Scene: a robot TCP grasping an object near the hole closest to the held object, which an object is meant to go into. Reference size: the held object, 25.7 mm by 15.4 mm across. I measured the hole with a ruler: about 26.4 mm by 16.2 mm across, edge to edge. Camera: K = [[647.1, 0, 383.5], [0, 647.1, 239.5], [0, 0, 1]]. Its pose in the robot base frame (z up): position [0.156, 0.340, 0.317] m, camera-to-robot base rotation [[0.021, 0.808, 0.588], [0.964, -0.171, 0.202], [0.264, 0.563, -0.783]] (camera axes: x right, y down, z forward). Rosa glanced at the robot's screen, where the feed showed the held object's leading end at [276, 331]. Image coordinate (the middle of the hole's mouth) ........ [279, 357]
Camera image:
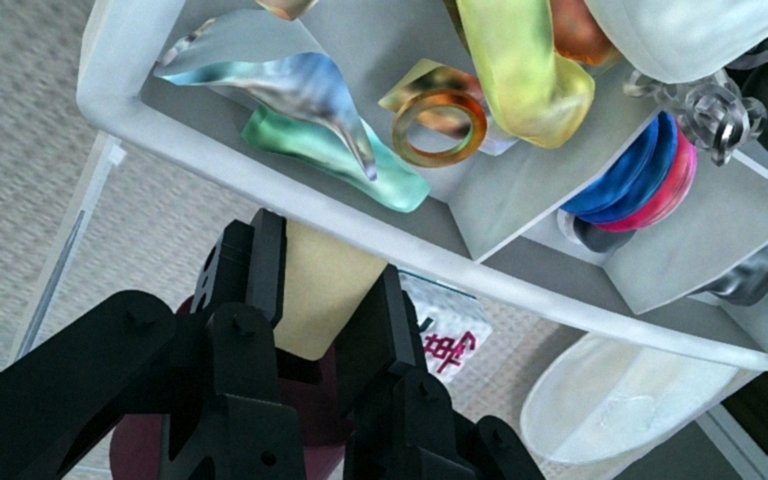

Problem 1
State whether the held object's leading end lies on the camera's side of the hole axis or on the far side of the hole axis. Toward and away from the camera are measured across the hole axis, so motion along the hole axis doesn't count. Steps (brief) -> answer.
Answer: Leading end at [276, 331], hole at [279, 357]
Gap along the axis ≈ 13.5 mm
Pushed straight in, it lands at [254, 367]
Its miss has a component of 21.9 px towards the camera
Scale that way ≈ 2.24 px/mm
Offset = 21.9 / 2.24 = 9.8 mm
Answer: Camera's side
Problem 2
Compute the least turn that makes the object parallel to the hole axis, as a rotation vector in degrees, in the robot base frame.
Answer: [0, -1, 1]
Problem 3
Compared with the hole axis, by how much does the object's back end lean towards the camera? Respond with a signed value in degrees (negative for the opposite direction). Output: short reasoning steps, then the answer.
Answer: If it were straight, the object would be seen about 56° from end-on
It's seen about 55° from end-on
Its back end leans 56 - 55 = 1° towards the camera, so its leading end points away from the camera
Answer: 1
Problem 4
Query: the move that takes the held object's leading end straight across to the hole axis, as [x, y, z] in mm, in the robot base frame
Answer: [4.7, 7.2, -6.4]
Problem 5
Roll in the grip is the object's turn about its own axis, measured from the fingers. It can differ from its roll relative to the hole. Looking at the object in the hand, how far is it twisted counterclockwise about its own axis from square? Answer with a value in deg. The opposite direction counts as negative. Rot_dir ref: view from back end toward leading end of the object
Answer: -2
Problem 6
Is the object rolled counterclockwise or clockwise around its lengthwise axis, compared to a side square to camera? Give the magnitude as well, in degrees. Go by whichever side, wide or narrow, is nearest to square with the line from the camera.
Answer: 19° counterclockwise
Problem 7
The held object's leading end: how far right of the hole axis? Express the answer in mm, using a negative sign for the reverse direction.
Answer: -4.5
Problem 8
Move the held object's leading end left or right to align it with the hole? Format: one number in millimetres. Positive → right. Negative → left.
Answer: 4.5
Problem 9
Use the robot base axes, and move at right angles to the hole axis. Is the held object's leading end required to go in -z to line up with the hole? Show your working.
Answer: Move right ≈ 4.5 mm, along [0.48, 0.73, 0.48]
Move away from the camera ≈ 9.8 mm, along [0.26, 0.40, -0.88]
z: 4.5 × 0.48 + 9.8 × -0.88 = -6.5 mm
Answer: Yes
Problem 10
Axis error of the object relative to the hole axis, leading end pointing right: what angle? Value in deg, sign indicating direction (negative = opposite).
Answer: -1
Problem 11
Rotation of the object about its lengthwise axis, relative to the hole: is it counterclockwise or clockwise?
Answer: Clockwise
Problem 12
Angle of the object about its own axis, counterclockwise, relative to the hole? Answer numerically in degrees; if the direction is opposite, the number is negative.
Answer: -9
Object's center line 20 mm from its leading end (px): [313, 275]
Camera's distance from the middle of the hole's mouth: 18.9 cm
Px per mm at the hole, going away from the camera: 2.1
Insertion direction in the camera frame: [-0.51, 0.77, 0.38]
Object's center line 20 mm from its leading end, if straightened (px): [312, 274]
